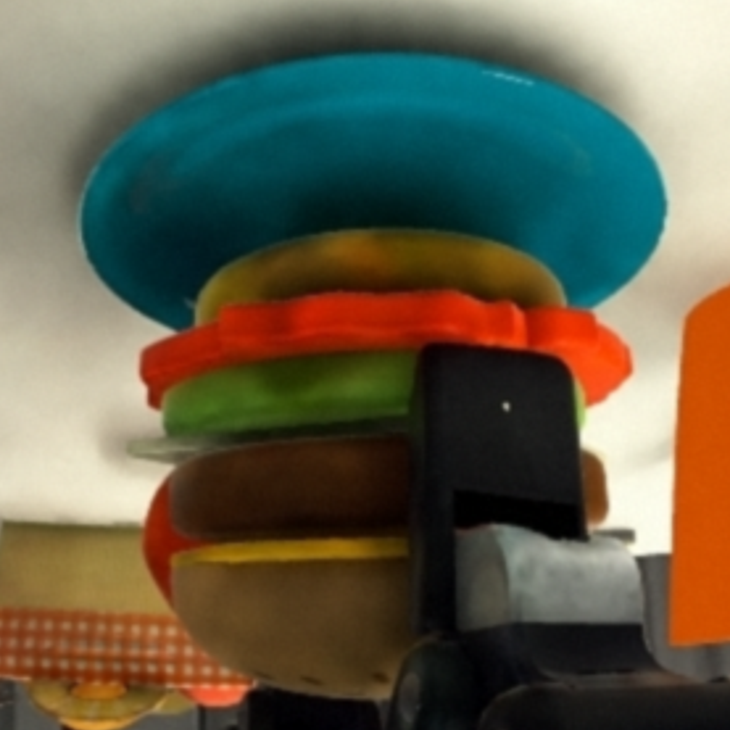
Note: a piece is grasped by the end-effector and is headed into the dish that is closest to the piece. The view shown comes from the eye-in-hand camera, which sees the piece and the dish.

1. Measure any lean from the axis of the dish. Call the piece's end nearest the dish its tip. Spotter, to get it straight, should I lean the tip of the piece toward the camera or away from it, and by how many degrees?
Away from the camera, 4°

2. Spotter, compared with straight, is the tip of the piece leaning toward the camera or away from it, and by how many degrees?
Toward the camera, 4°

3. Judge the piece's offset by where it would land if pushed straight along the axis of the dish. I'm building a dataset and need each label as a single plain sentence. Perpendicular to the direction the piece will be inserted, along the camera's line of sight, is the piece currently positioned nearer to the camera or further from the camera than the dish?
It is positioned further from the camera.

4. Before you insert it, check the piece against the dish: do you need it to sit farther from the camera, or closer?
Closer

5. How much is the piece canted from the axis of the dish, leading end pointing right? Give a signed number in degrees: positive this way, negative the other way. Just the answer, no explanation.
+1

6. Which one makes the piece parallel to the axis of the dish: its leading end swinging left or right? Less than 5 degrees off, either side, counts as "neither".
neither

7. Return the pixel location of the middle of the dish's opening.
(376, 259)

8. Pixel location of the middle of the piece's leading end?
(381, 296)

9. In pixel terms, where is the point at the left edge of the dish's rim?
(116, 274)

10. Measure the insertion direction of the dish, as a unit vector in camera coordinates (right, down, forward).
[-0.03, -0.92, 0.39]

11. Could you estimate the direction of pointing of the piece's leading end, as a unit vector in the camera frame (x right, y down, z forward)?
[-0.02, -0.95, 0.32]

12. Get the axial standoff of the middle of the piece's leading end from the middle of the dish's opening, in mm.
5 mm

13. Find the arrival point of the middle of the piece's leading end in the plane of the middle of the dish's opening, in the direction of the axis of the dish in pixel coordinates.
(379, 271)

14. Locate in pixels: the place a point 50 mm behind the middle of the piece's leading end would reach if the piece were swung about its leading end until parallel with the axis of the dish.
(393, 595)

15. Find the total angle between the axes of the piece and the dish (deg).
4 degrees
